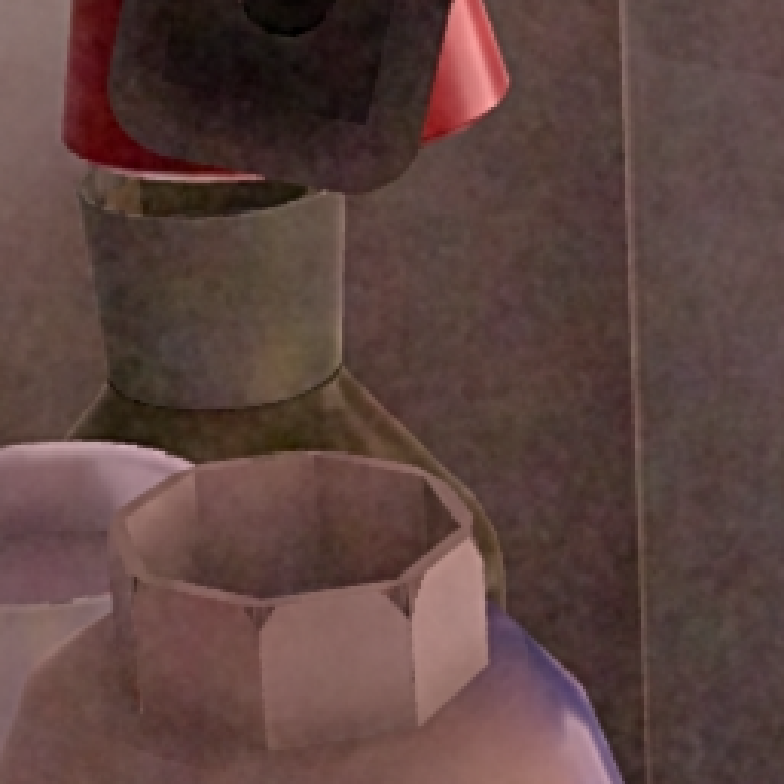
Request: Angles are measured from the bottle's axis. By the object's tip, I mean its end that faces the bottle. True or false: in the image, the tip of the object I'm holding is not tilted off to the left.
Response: True
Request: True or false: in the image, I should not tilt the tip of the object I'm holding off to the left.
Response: False
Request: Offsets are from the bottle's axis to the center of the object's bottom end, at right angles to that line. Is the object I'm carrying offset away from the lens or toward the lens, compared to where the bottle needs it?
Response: It's offset away from the lens.
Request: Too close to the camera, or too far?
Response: Too far.
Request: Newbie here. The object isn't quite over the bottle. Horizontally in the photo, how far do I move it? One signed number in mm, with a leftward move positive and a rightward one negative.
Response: +1.7 mm
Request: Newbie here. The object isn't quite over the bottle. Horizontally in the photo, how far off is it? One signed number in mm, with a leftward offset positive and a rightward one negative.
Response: -1.7 mm
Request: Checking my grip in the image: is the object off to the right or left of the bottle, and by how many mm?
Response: Right, 1.7 mm
